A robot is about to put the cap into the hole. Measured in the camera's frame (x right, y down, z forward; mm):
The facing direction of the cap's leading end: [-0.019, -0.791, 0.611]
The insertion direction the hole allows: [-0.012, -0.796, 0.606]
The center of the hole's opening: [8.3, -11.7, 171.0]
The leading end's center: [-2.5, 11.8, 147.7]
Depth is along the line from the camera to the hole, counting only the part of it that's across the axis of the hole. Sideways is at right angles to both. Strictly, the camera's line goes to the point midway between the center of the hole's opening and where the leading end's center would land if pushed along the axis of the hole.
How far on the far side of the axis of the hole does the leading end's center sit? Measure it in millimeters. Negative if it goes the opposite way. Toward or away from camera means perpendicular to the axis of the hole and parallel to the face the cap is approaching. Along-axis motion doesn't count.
-4.7

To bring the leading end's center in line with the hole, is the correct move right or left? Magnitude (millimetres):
right, 11.1 mm

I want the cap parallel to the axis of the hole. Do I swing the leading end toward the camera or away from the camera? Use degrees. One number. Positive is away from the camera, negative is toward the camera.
0
